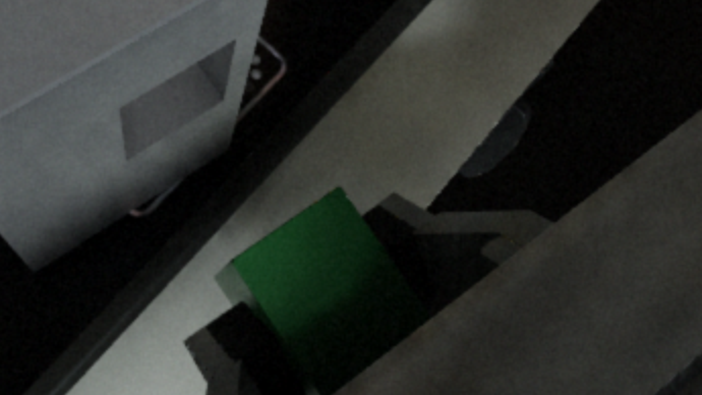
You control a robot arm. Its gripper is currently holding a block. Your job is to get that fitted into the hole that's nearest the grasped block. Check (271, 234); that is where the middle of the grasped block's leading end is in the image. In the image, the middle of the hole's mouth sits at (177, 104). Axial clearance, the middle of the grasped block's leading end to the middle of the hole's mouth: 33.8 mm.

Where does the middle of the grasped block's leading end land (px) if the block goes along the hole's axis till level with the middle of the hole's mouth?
(184, 106)
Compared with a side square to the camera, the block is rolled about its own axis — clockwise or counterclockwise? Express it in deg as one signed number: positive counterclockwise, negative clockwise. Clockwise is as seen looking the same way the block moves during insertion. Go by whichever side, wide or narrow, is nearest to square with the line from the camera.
-10.8
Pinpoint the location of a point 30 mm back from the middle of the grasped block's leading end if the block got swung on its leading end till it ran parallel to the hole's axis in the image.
(354, 355)
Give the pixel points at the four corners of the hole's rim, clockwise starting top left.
(119, 108), (236, 38), (223, 101), (126, 161)
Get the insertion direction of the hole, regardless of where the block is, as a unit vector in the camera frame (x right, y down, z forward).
[-0.57, -0.80, 0.20]
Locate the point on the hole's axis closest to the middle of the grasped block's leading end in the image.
(266, 235)
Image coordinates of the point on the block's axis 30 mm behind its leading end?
(353, 354)
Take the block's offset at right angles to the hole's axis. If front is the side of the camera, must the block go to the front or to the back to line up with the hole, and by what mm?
To the front, 5.1 mm.
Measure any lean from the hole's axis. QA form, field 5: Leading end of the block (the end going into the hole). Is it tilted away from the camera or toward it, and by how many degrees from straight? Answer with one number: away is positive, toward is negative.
-3.8°
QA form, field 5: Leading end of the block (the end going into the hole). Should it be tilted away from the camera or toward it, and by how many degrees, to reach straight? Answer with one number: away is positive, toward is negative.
3.8°
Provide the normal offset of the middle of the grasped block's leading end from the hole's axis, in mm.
5.2 mm
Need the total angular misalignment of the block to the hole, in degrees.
3.8 deg
